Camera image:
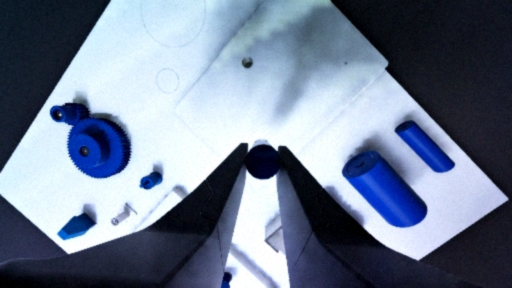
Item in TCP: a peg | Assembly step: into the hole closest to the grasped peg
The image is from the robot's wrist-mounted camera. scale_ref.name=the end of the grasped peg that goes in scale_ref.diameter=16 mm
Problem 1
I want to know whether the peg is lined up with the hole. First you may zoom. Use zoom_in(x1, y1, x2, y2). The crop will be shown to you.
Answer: zoom_in(220, 120, 320, 220)
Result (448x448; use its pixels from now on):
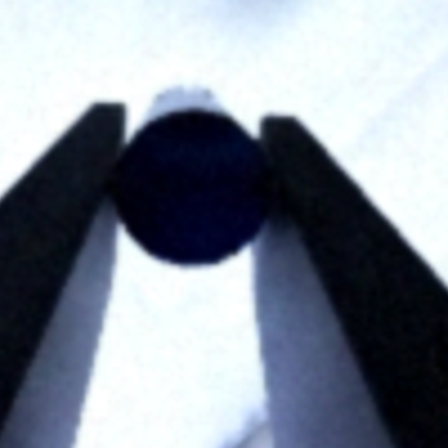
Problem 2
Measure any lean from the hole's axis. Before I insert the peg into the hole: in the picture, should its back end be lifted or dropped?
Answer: Dropped
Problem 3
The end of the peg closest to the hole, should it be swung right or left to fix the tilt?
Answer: It should be swung right.
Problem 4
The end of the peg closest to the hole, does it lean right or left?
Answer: It leans left.
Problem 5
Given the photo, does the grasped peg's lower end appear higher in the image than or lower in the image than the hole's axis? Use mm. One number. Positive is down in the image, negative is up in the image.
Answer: -3
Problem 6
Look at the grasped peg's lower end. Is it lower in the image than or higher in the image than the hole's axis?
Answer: Higher
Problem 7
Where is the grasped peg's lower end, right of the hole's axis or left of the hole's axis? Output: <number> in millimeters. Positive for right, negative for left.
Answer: +1
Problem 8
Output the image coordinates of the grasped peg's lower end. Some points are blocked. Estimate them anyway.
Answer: x=185, y=140
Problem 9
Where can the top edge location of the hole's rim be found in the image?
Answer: x=187, y=84
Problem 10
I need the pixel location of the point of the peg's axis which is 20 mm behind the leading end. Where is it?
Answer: x=186, y=154
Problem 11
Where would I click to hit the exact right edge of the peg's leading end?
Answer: x=234, y=140
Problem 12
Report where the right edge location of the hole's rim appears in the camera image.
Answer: x=229, y=127
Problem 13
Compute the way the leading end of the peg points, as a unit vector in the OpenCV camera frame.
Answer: [0.02, -0.05, 1.00]
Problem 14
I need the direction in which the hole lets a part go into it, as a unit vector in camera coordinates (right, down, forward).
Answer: [0.09, -0.16, 0.98]
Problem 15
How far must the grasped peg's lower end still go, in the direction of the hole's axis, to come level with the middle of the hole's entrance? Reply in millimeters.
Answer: Can't tell exactly from nearly end-on: probably 13 to 30 mm. A look from the side would help.
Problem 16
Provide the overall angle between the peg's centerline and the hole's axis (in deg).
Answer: 7
